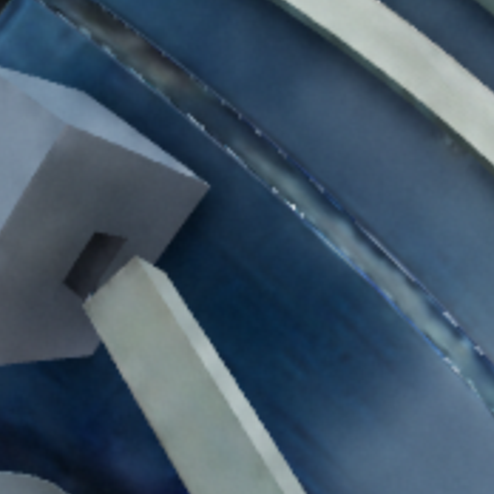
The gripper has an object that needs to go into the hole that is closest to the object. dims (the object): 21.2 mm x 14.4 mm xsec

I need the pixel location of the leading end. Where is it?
(123, 287)
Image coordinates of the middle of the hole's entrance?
(89, 268)
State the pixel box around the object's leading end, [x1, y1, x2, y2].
[82, 253, 163, 319]
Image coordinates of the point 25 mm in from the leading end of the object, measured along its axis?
(161, 350)
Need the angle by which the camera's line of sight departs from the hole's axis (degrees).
61
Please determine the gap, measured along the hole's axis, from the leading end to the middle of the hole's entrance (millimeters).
15.2
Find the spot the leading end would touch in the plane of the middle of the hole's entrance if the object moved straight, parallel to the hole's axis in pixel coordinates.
(89, 257)
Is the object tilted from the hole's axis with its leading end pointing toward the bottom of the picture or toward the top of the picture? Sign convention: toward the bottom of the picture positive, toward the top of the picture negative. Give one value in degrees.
-13
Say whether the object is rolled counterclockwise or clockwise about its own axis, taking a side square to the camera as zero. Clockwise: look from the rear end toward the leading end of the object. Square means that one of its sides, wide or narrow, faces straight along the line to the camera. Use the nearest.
Counterclockwise
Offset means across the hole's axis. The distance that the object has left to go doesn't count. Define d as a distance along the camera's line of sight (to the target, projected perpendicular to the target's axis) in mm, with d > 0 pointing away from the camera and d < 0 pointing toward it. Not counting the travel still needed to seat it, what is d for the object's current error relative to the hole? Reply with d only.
-4.6
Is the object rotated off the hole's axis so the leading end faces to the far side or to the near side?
Far side
